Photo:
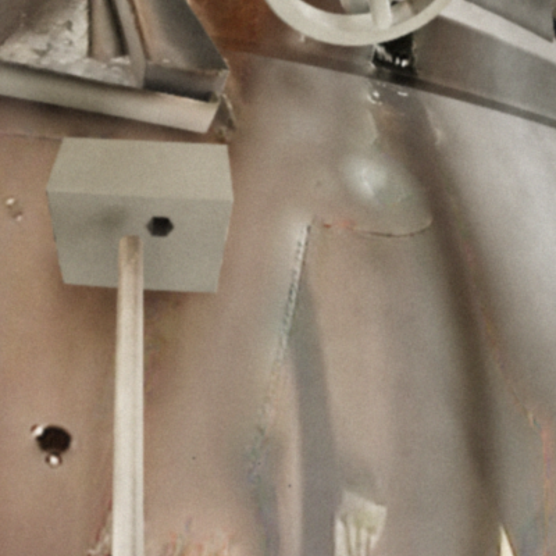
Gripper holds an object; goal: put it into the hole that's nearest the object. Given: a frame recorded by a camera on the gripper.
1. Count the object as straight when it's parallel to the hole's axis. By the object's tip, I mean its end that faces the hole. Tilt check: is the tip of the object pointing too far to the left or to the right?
left

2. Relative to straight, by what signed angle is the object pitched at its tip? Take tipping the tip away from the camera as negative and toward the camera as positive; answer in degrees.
+11°

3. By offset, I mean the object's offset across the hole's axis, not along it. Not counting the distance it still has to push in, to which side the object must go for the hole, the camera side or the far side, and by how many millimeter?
To the far side, 3.2 mm.

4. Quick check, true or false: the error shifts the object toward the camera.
True

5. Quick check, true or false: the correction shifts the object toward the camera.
False

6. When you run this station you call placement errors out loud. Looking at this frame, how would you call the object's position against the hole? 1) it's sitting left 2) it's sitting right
1

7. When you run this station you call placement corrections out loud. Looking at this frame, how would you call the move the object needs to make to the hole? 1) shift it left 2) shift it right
2
